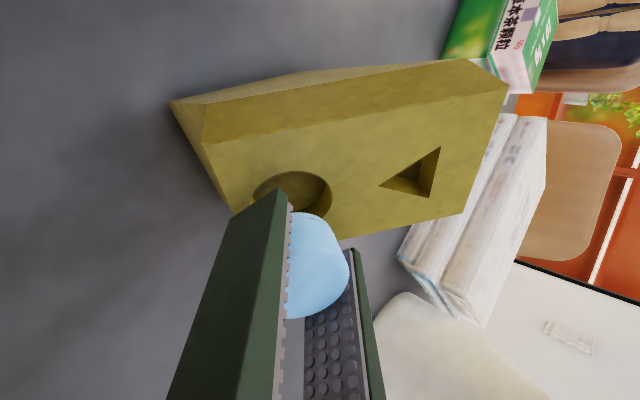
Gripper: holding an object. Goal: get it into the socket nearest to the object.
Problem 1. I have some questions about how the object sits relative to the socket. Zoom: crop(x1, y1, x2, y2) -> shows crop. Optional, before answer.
crop(200, 120, 430, 350)
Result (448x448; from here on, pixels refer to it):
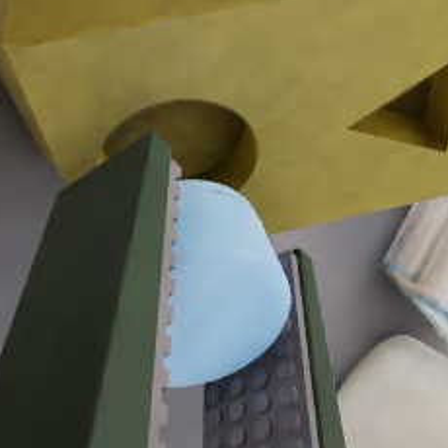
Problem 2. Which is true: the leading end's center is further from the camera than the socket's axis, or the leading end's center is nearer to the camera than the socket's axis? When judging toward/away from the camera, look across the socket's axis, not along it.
Further
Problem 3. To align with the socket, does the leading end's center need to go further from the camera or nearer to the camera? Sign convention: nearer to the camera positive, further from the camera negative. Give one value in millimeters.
+5.4
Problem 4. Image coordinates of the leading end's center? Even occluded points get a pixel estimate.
(179, 249)
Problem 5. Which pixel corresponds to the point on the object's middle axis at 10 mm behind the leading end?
(190, 287)
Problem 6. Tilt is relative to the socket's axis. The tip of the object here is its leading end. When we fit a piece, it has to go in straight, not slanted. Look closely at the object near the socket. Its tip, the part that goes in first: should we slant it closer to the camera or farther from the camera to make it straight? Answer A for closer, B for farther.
A
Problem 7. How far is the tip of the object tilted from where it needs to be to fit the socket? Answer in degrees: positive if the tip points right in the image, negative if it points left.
-5°
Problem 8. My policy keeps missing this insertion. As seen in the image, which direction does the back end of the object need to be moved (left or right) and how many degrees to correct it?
Left, 5 degrees
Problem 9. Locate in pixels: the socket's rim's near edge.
(169, 100)
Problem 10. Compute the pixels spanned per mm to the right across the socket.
5.0
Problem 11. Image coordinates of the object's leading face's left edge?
(94, 270)
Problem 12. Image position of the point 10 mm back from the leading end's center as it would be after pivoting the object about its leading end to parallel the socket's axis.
(186, 295)
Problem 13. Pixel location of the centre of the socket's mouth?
(180, 163)
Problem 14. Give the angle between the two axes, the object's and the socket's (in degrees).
12
